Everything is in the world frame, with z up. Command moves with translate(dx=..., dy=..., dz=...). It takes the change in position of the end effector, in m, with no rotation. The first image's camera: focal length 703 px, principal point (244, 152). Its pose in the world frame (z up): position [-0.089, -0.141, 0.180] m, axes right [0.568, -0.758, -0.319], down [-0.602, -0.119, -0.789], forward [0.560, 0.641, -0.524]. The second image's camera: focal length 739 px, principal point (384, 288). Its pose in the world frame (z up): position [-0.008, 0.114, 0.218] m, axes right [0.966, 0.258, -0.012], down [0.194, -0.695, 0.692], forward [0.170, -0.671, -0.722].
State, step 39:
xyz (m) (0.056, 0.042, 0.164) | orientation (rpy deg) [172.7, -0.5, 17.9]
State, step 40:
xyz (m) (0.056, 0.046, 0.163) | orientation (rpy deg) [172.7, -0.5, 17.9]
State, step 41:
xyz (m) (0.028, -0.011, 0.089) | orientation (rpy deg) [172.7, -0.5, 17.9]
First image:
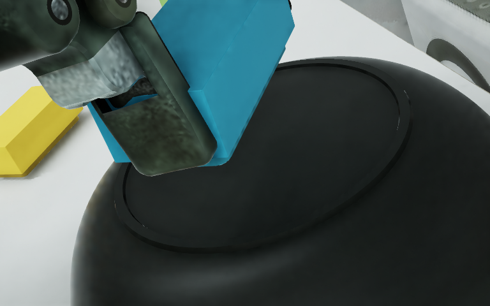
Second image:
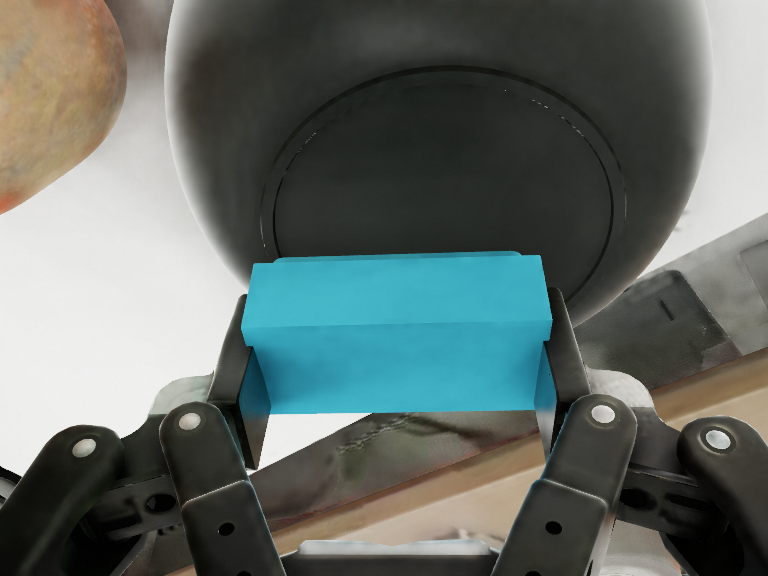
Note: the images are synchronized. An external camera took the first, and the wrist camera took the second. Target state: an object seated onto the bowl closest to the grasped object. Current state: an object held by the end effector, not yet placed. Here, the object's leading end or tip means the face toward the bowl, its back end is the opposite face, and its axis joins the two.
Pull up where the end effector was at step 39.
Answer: (0.056, 0.042, 0.164)
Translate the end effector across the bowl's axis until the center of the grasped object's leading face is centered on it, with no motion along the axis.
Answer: translate(dx=0.011, dy=0.003, dz=0.000)
